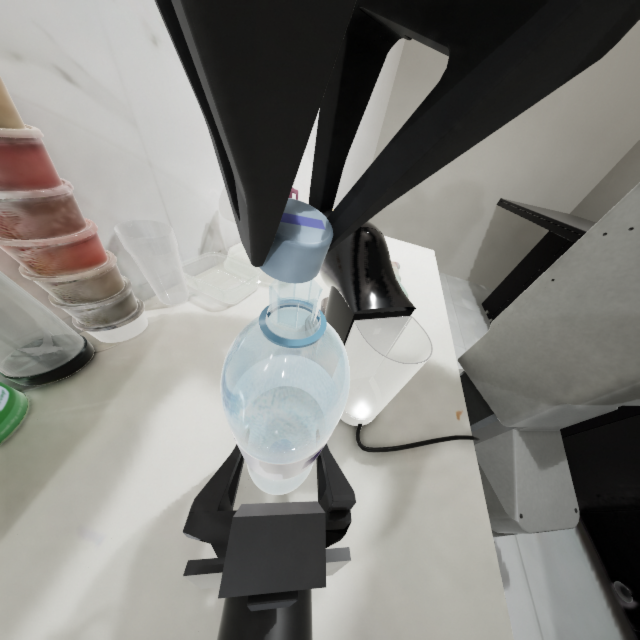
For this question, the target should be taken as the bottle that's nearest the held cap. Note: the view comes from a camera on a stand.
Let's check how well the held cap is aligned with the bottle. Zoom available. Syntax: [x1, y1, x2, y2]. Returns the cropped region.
[190, 200, 350, 360]
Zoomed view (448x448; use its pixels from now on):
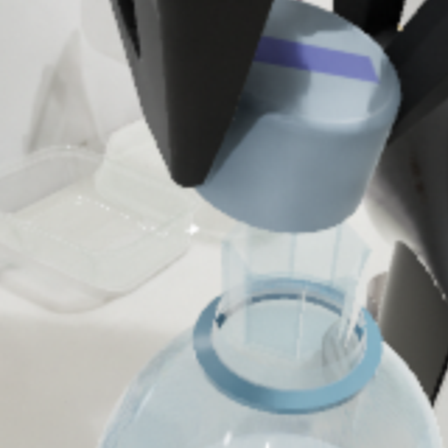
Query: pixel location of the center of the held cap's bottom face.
(275, 160)
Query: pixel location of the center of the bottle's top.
(298, 245)
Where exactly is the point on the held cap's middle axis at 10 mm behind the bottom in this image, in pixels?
(289, 104)
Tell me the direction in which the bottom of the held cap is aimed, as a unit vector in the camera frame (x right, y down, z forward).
[-0.32, 0.51, 0.80]
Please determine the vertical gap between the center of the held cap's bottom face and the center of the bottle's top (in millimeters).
9.0
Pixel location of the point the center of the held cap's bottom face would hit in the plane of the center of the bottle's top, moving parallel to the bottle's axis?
(273, 213)
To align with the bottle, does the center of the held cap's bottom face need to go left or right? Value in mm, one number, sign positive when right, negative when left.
4.3
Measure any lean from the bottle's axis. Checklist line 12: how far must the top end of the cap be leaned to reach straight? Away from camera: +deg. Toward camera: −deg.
15°
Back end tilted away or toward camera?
toward
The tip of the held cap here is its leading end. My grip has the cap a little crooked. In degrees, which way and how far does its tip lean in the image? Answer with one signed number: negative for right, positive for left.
9°
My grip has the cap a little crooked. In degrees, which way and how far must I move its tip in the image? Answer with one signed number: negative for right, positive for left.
-9°
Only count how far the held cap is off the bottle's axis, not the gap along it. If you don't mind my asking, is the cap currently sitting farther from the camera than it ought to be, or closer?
farther
